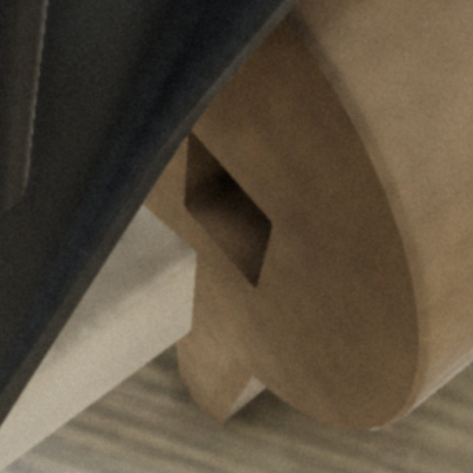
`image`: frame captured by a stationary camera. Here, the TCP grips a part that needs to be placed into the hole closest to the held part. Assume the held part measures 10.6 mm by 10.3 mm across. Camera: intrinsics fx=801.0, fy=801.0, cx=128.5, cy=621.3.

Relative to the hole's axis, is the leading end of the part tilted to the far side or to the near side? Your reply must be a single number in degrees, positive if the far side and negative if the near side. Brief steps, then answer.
Leading end at (159, 261)
10 mm back along its center line: (78, 319)
If it were straight, that would be at (77, 327)
The difference has a component of 3.6 px to the near side
At about 2.07 px/mm, that's 3.6 / 2.07 = 1.7 mm
Its tail end leans asin(1.7 / 10) = 10° that way, so its leading end points to the far side
=> 10

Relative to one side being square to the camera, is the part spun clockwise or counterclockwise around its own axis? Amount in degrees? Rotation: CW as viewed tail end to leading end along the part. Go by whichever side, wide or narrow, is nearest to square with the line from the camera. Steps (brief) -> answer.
Across its leading end, its midline runs from (124, 230) to (195, 294)
Square to the camera, that would run from (129, 211) to (187, 310)
So it's rolled about 35° counterclockwise
=> Counterclockwise, 35°

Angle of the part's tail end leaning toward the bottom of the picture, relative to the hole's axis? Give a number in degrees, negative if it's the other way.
-3

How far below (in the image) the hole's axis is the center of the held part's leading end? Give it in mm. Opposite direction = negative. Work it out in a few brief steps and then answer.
Leading end at (159, 261), hole at (224, 214)
Gap along the axis ≈ 7.6 mm
Pushed straight in, it lands at (220, 212)
Its miss has a component of 4.0 px toward the top of the picture
Scale that way ≈ 11.14 px/mm
Offset = 4.0 / 11.14 = 0.4 mm
=> -0.4

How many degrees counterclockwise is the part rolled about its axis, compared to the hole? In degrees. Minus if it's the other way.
11

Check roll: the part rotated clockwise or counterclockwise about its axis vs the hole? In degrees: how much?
Counterclockwise, 11°

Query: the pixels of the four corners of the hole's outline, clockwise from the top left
(188, 127), (273, 223), (256, 290), (184, 206)

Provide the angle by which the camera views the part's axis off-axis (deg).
63°

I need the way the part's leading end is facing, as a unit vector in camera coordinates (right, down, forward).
[0.76, -0.62, 0.20]
